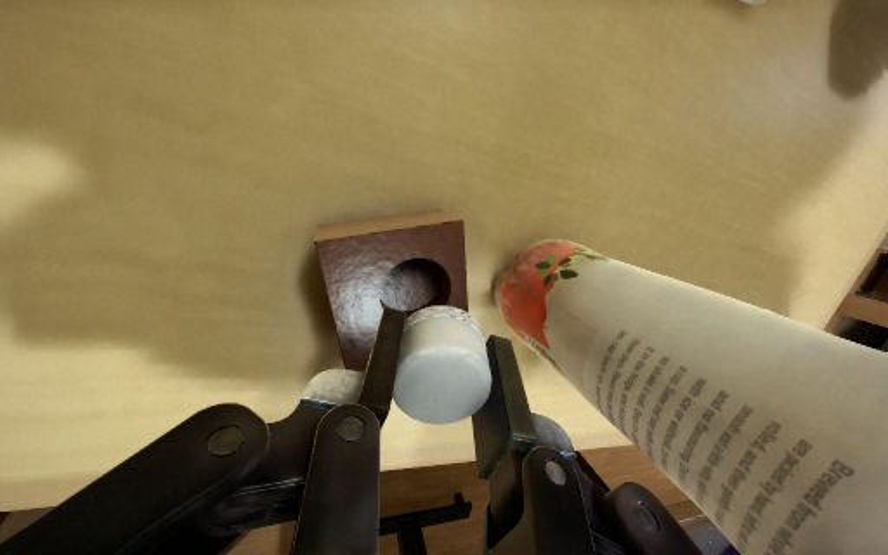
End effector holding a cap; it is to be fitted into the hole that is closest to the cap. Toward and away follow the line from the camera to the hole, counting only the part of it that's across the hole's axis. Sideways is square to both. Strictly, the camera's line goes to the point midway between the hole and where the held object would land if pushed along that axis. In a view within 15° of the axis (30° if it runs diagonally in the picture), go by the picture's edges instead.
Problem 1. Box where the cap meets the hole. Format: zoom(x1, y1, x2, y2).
zoom(310, 200, 530, 420)
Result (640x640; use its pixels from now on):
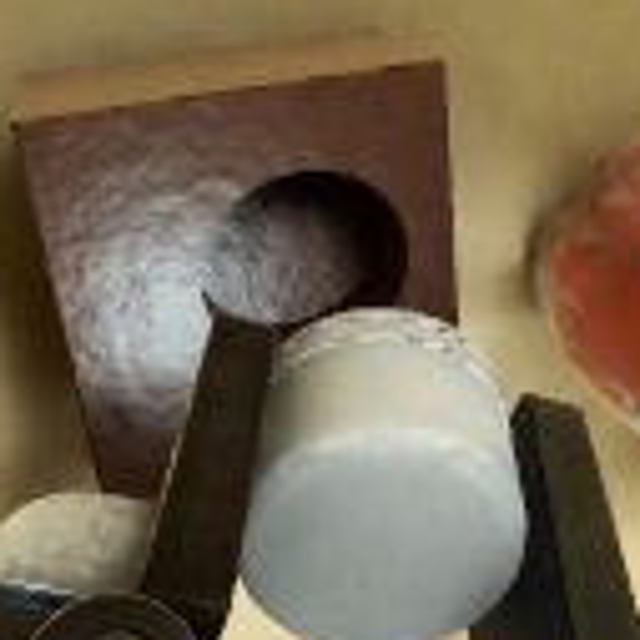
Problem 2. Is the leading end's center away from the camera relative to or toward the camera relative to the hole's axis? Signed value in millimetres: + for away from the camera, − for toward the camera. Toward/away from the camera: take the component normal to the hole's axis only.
5.4
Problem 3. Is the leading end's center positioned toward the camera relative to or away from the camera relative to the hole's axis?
Away
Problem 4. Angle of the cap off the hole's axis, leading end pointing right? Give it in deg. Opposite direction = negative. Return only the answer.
15
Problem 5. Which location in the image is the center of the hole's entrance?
[308, 270]
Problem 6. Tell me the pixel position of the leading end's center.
[375, 418]
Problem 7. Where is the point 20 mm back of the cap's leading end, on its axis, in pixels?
[382, 532]
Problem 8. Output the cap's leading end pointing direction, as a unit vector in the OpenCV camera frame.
[-0.05, -0.39, 0.92]
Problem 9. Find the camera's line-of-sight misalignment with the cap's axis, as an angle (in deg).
35°
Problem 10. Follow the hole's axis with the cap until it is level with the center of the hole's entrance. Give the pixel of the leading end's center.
[310, 305]
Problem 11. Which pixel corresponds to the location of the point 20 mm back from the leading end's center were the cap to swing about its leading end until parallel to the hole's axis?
[434, 522]
